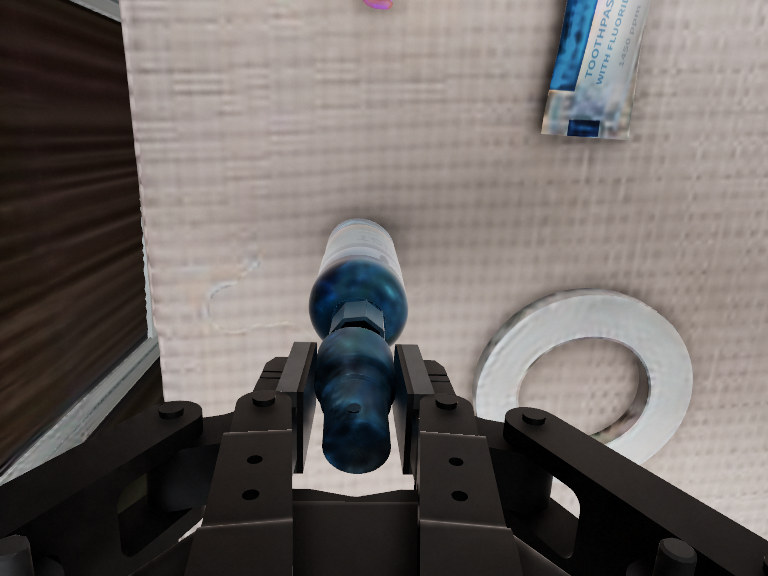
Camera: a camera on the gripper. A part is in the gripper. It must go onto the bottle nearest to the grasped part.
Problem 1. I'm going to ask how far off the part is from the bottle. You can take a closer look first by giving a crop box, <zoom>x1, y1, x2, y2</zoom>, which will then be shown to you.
<zoom>270, 290, 470, 490</zoom>
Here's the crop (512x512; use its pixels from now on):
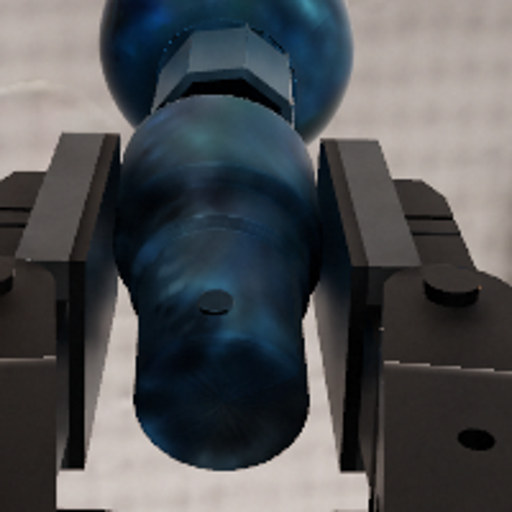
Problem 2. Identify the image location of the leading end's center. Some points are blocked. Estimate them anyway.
[218, 175]
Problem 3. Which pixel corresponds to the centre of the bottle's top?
[223, 137]
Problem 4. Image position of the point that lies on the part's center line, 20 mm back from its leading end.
[215, 270]
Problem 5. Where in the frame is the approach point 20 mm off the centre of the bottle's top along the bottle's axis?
[220, 206]
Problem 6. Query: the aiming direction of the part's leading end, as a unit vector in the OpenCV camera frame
[-0.03, -0.41, 0.91]
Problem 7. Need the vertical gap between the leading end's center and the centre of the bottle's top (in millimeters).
2
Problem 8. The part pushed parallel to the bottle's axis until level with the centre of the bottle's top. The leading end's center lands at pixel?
[218, 170]
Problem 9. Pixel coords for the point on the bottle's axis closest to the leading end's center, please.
[223, 142]
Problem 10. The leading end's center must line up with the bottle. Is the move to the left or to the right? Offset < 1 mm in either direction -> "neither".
neither
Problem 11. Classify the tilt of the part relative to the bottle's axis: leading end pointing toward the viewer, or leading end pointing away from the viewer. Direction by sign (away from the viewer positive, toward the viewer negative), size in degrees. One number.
-7.5
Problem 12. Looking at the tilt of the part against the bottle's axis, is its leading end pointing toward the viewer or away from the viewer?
toward
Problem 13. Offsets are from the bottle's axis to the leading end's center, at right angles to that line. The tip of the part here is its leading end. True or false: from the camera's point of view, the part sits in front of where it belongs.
False
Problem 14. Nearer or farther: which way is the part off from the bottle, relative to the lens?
Farther
